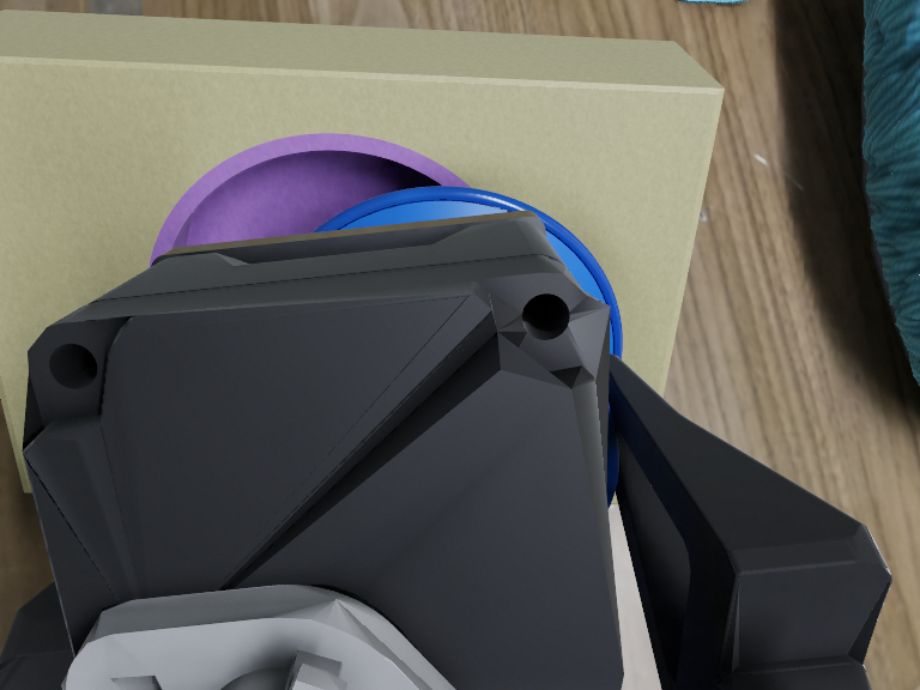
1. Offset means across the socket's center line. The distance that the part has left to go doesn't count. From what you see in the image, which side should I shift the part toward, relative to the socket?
The left
